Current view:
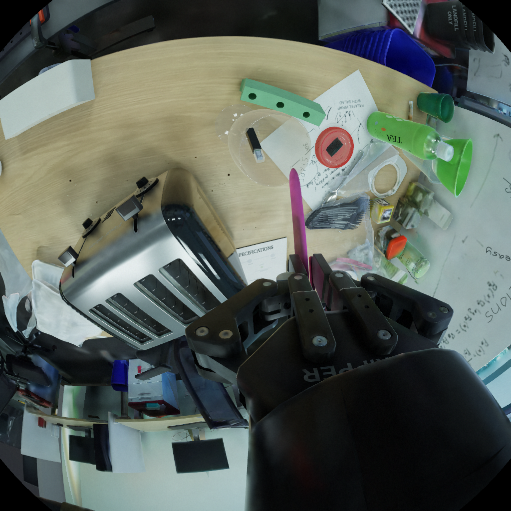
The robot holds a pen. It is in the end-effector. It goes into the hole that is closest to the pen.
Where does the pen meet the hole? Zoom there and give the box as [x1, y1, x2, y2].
[210, 80, 360, 230]
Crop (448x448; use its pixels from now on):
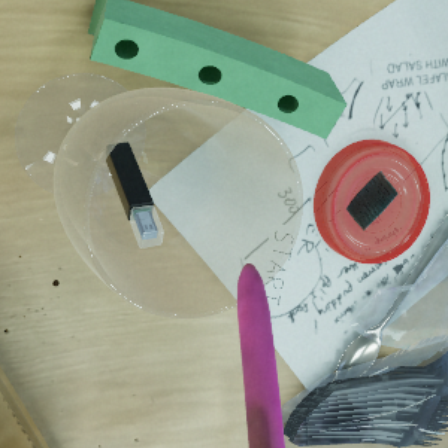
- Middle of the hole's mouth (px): (210, 75)
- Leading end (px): (248, 264)
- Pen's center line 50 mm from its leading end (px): (263, 403)
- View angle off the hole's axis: 22°
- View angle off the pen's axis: 52°
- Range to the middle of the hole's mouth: 36.4 cm
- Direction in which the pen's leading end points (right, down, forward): [-0.01, -0.96, 0.29]
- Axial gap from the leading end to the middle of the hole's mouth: 166.5 mm
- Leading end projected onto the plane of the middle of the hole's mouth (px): (208, 71)
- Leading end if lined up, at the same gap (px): (250, 269)

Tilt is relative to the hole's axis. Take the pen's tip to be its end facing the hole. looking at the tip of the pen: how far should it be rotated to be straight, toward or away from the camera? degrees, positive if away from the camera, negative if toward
+13°

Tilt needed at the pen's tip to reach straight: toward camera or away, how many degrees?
Away, 13°

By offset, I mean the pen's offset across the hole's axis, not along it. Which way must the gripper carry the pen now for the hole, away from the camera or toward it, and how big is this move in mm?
Away from the camera, 2.2 mm.

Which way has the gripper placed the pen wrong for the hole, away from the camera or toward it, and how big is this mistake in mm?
Toward the camera, 2.2 mm.
